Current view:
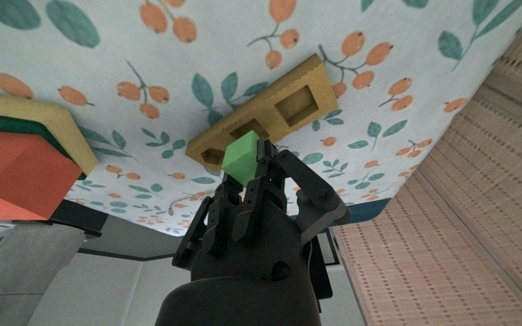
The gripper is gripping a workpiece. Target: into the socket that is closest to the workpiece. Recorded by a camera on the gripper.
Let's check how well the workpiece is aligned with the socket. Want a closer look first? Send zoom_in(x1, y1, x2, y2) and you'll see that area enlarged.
zoom_in(180, 100, 300, 220)
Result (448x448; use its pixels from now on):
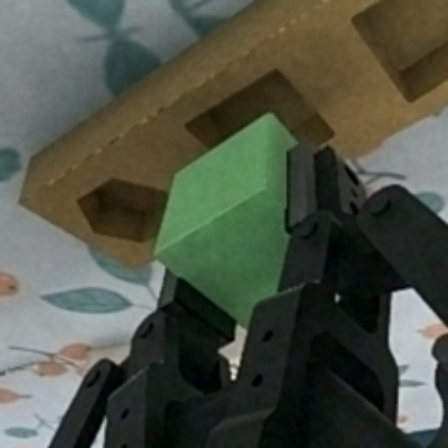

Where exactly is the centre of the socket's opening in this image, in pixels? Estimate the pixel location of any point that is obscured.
[263, 133]

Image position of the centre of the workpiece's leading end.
[259, 185]

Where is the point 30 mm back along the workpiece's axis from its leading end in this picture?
[254, 248]

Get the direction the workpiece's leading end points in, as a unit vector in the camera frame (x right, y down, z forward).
[-0.01, -0.64, 0.77]

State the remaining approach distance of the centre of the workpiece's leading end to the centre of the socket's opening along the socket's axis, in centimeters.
2.64 cm

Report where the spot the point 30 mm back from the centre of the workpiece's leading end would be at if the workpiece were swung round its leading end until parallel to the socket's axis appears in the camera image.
[263, 263]

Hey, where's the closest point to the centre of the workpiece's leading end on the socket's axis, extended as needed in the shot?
[267, 190]

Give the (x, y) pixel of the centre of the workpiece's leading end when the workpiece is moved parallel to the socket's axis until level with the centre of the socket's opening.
[257, 127]

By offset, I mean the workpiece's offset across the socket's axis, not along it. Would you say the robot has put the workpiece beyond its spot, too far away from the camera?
No

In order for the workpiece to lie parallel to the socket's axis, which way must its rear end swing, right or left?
Right

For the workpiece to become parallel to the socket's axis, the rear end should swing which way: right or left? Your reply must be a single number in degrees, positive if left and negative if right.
-4

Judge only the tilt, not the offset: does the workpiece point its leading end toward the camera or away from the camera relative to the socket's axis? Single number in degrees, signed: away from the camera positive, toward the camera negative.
12

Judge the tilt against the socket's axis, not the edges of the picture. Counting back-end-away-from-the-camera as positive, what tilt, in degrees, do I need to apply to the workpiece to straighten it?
12 degrees

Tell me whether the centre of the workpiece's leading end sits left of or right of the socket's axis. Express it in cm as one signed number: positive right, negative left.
-0.21

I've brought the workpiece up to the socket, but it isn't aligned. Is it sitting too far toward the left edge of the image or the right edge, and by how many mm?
The left edge, 2.1 mm

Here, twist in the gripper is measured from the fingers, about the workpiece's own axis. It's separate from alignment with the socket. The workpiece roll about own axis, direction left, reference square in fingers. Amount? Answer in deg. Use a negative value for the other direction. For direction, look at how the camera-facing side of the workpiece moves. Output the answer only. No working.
-2
